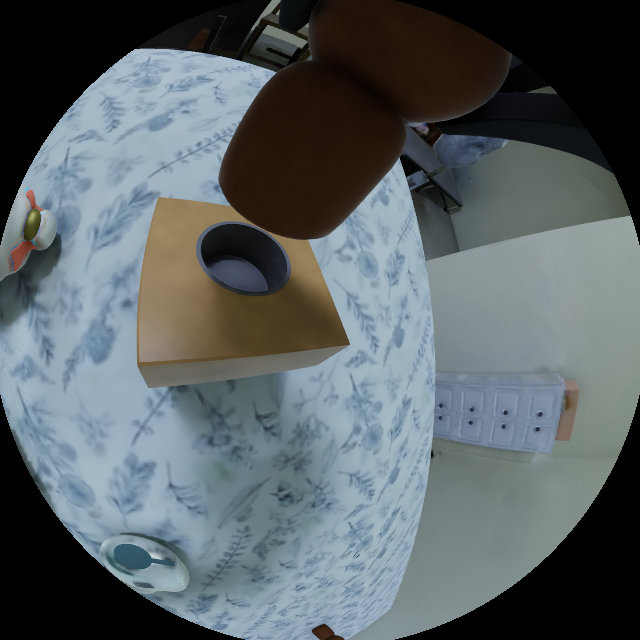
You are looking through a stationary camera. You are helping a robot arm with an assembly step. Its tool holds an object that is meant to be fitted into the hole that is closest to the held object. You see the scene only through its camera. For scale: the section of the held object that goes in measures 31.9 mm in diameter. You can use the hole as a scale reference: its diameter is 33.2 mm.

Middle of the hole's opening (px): (246, 253)
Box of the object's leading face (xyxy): [217, 166, 328, 243]
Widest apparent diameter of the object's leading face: 122 px
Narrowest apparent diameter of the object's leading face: 60 px
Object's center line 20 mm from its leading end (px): (324, 130)
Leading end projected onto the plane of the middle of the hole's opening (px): (237, 274)
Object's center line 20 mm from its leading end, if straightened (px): (323, 129)
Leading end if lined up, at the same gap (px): (284, 184)
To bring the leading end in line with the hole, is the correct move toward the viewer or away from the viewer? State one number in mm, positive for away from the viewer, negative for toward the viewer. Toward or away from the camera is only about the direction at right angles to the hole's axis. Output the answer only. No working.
11
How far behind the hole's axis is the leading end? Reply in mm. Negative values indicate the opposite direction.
-11
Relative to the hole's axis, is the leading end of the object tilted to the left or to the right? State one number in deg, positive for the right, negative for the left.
-1
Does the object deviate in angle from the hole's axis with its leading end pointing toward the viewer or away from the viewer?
Away
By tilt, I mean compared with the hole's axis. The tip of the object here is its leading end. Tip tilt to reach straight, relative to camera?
2° toward the camera.
